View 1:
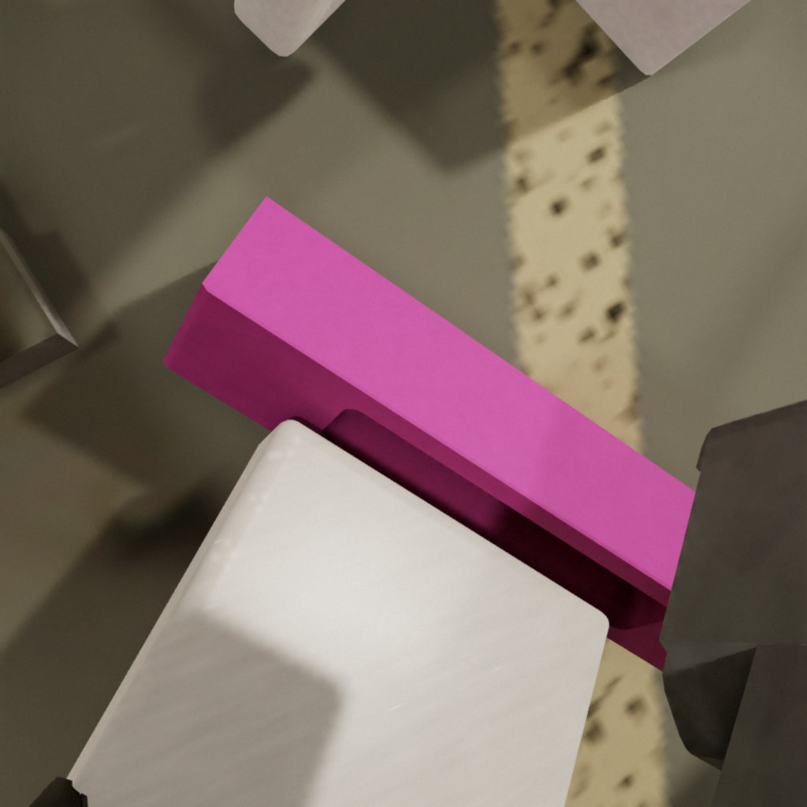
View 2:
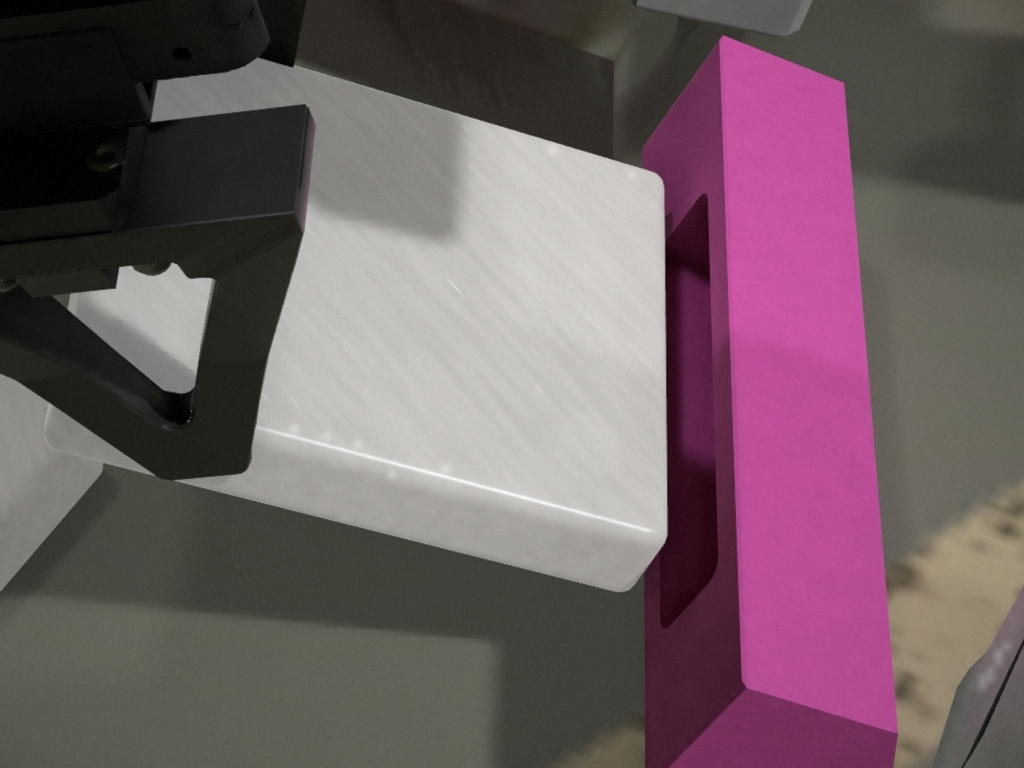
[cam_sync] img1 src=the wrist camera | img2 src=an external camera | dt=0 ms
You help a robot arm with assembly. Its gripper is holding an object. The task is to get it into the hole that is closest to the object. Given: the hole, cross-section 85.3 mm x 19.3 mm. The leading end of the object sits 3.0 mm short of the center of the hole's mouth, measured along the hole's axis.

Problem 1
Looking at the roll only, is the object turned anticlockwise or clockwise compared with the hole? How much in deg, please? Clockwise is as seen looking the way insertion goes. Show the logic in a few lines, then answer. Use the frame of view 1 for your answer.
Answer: Across its leading end, its midline runs from [276, 425] to [589, 619]
Matched to the hole, that would run from [275, 426] to [590, 619]
So it's rolled about 1° clockwise
Answer: Clockwise, 1 degree
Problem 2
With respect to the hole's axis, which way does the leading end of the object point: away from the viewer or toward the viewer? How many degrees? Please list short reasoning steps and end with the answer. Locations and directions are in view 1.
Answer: Leading end at [441, 528]
50 mm back along its center line: [347, 765]
If it were straight, that would be at [355, 765]
The difference has a component of 4.4 px away from the viewer
At about 1.19 px/mm, that's 4.4 / 1.19 = 3.7 mm
Its back end leans asin(3.7 / 50) = 4° that way, so its leading end points toward the viewer
Answer: Toward, 4 degrees
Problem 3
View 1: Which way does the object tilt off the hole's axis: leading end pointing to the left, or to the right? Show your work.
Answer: Leading end at [441, 528]
50 mm back along its center line: [347, 765]
If it were straight, that would be at [355, 765]
The difference has a component of 8.6 px to the left
At about 5.62 px/mm, that's 8.6 / 5.62 = 1.5 mm
Its back end leans asin(1.5 / 50) = 2° that way, so its leading end points to the right
Answer: Right
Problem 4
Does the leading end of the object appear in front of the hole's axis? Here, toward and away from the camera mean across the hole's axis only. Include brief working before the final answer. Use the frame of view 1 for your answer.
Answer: View 1: leading end at [441, 528], hole at [498, 529]
View 2: leading end at [650, 375], hole at [685, 399]
Let g be the gap along the axis, d the offset away from view 1's camera, and s the offset to the right in view 1
s ≈ -11.4 mm
In view 1 it looks 3.5 mm out along the axis: 0.87 g + 0.49 d + 0.02 s = 3.5
In view 2 it looks -2.0 mm across the axis (down is positive): 0.94 d + 0.35 s = -2.0
Solving: g = 3.1 mm, d = 2.1 mm
Answer: No
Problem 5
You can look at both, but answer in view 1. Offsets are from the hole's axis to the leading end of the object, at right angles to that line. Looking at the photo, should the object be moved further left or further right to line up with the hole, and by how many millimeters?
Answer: Further right, 11.4 mm
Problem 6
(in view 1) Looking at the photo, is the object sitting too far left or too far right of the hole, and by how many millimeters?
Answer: Too far left, 11.4 mm
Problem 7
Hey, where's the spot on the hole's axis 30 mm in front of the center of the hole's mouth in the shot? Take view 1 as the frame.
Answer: [456, 662]
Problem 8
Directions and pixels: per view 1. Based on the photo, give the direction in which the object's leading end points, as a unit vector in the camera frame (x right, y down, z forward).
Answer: [0.37, -0.78, 0.51]
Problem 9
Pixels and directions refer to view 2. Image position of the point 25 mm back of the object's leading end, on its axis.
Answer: [514, 338]
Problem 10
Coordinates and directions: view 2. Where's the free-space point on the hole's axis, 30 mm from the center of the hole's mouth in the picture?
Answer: [524, 344]
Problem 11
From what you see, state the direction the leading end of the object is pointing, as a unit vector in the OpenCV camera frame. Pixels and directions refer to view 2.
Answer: [0.93, 0.25, 0.25]
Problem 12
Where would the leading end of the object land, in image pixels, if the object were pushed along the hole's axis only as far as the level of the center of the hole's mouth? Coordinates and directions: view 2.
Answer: [665, 381]
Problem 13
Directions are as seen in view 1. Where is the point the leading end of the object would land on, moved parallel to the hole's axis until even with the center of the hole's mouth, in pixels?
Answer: [445, 516]
